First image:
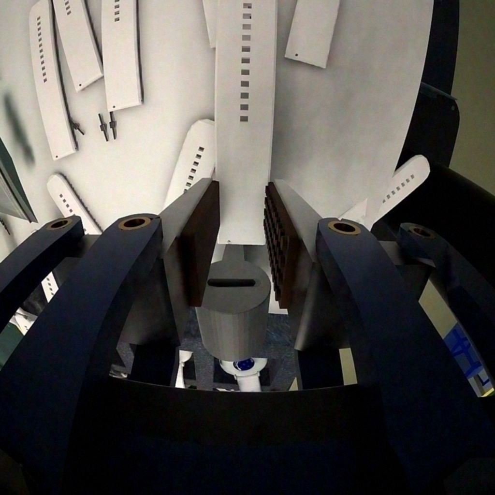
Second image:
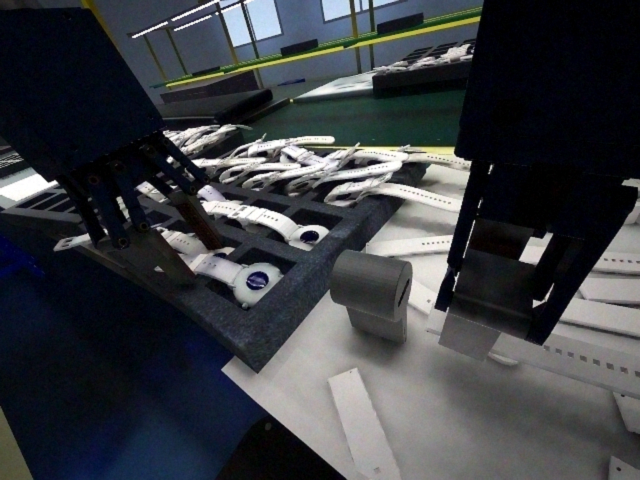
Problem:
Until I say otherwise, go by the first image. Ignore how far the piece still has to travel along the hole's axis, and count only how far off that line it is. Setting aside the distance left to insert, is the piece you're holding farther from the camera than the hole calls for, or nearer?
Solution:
Farther

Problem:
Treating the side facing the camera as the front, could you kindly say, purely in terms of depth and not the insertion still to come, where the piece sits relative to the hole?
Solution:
Behind it

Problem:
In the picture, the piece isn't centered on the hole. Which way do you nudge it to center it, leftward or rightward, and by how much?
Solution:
Leftward, 5.0 mm

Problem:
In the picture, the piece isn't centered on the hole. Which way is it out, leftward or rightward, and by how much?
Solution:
Rightward, 5.0 mm

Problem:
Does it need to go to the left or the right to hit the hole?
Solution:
left
